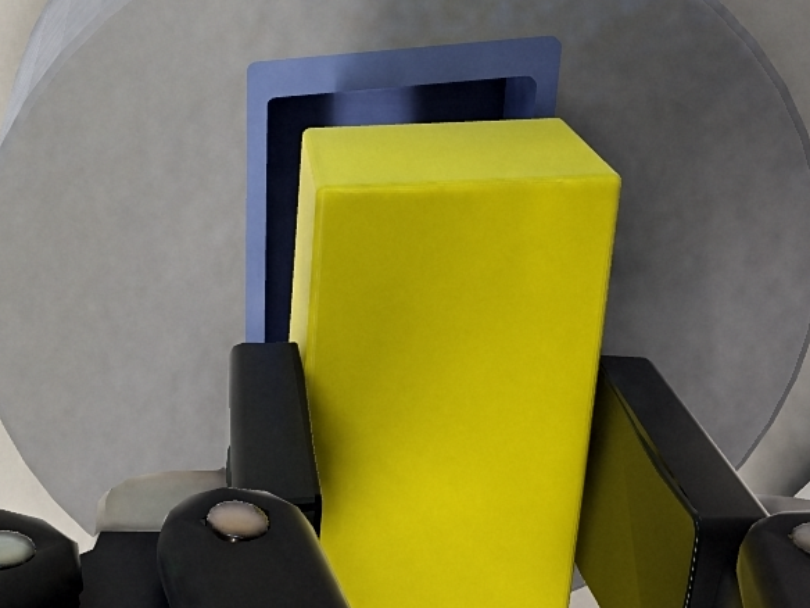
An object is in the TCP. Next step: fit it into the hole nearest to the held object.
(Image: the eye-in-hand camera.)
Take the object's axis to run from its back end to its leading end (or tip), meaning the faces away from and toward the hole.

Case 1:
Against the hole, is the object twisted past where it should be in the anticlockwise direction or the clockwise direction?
clockwise

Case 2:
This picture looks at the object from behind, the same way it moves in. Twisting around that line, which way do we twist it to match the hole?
Counterclockwise.

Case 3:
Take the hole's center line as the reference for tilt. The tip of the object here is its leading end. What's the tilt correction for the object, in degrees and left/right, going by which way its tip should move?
2.5° right

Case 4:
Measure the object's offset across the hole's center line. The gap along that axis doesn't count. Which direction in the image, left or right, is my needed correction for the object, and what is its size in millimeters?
Left, 1.1 mm

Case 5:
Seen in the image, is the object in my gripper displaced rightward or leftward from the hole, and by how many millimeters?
Rightward, 1.1 mm

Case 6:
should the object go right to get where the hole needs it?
no

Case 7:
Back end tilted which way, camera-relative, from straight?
Toward the camera.
